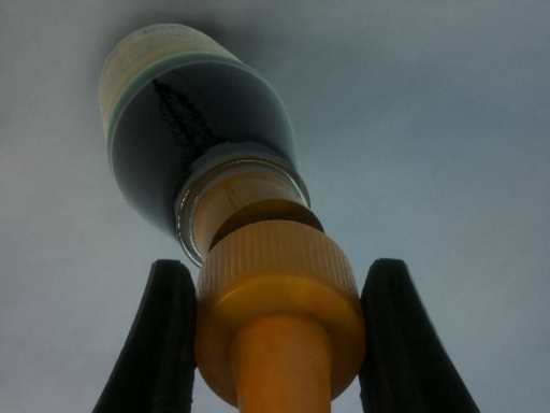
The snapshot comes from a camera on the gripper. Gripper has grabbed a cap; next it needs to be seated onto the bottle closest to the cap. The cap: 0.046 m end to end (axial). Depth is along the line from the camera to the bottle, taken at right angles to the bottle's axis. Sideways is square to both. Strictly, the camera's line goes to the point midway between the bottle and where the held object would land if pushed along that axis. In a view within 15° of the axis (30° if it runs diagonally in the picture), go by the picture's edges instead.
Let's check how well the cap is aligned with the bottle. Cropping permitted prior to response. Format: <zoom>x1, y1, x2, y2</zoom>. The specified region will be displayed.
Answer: <zoom>90, 103, 400, 413</zoom>
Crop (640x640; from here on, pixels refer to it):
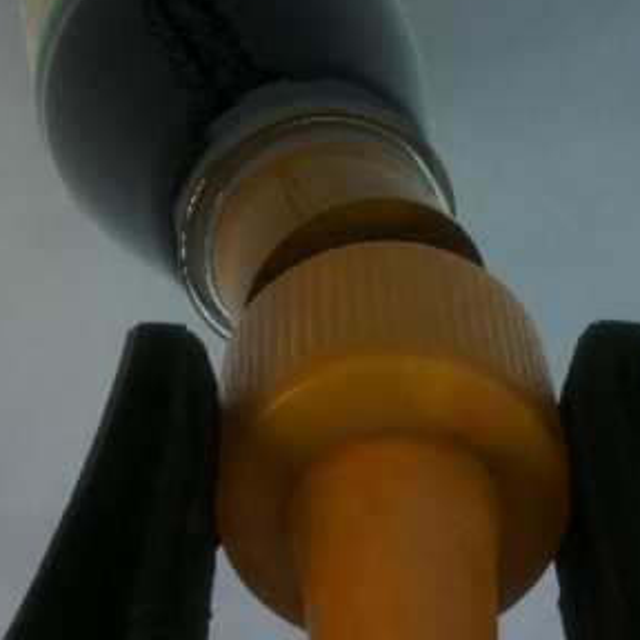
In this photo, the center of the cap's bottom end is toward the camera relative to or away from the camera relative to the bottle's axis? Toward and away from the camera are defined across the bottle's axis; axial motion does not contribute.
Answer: away
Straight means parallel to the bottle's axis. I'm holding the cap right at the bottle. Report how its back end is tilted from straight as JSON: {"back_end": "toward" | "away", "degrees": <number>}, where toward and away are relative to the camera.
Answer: {"back_end": "toward", "degrees": 7.5}
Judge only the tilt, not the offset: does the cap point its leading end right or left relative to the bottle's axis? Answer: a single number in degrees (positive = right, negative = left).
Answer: 12.7
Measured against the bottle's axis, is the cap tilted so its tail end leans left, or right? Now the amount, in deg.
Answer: left, 12.7°
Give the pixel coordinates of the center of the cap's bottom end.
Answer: [384, 387]
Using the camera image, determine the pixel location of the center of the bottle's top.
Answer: [368, 316]
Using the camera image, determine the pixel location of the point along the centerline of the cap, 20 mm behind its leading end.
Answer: [394, 514]
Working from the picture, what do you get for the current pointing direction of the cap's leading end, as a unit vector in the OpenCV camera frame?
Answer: [-0.04, -0.39, 0.92]
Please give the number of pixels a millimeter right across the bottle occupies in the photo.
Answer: 10.2
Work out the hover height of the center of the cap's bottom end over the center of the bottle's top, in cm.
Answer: 0.49 cm
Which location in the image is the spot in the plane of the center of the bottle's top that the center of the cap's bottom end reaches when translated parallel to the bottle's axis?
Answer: [369, 361]
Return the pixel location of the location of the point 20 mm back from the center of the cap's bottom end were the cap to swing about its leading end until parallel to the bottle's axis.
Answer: [455, 511]
